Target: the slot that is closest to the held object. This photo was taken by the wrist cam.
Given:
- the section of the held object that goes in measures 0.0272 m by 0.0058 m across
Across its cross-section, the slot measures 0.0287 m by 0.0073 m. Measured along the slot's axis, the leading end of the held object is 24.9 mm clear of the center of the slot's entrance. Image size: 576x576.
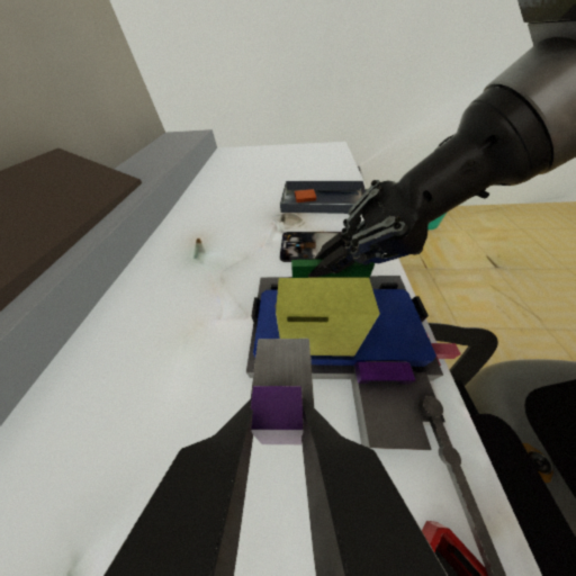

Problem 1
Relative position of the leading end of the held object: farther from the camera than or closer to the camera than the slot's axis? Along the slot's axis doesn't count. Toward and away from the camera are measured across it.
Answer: Closer
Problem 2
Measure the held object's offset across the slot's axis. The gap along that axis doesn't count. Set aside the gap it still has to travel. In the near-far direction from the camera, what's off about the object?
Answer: It's too near the camera.
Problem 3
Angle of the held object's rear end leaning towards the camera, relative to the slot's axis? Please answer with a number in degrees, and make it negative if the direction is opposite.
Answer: +6
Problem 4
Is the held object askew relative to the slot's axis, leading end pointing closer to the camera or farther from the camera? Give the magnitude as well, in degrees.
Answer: Farther, 6°
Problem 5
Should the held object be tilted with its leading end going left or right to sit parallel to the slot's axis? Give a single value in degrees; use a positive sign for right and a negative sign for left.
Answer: +1
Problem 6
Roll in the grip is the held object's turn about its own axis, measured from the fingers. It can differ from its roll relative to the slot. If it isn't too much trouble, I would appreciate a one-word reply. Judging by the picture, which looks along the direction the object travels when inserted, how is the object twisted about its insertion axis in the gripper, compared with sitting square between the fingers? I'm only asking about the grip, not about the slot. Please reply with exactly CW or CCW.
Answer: CCW
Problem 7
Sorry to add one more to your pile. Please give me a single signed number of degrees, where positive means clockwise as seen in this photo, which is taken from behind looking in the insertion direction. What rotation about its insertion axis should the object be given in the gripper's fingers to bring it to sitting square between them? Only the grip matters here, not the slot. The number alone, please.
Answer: 6
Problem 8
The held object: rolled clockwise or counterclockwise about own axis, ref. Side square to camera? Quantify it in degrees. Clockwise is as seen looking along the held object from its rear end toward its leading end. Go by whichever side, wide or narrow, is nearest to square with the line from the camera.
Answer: Counterclockwise, 4°
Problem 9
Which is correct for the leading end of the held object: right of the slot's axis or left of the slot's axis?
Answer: Left
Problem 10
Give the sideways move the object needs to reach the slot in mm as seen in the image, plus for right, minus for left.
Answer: +14.4 mm
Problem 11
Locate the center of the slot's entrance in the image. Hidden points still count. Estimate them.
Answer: (307, 319)
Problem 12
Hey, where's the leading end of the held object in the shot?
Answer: (283, 340)
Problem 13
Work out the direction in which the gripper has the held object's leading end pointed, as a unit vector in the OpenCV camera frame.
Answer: [0.01, -0.71, 0.70]
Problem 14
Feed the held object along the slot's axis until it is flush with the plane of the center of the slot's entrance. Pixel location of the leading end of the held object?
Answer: (285, 302)
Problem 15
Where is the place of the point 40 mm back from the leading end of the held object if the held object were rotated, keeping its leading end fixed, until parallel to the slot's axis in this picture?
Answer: (279, 432)
